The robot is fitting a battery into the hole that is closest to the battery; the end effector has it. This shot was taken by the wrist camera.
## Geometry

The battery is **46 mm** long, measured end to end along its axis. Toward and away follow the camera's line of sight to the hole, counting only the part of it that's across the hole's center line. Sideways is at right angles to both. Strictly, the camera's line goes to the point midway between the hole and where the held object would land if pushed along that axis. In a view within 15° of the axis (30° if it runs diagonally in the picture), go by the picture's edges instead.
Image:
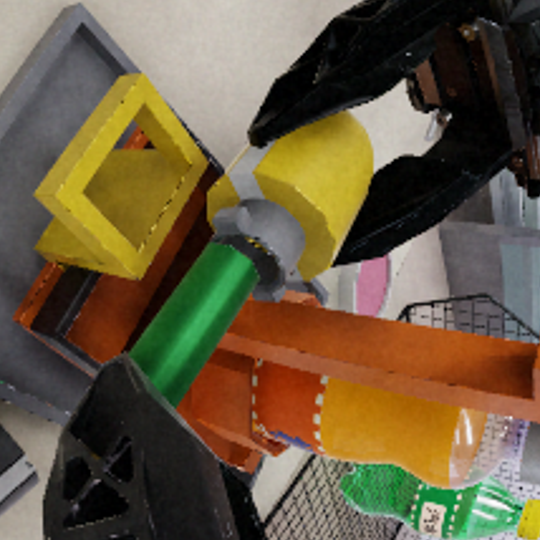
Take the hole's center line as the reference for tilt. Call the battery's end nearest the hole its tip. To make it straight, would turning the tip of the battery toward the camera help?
No
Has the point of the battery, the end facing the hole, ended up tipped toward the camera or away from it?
Toward the camera
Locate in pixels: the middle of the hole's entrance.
(245, 263)
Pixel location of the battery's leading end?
(232, 263)
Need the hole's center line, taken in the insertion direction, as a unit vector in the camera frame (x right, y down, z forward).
[0.47, -0.61, 0.64]
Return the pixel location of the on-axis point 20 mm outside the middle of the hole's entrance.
(203, 327)
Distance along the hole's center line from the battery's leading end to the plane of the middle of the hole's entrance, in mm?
1.9 mm
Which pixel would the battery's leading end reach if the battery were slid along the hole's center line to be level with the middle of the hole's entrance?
(236, 257)
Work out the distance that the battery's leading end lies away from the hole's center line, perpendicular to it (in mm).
2.6
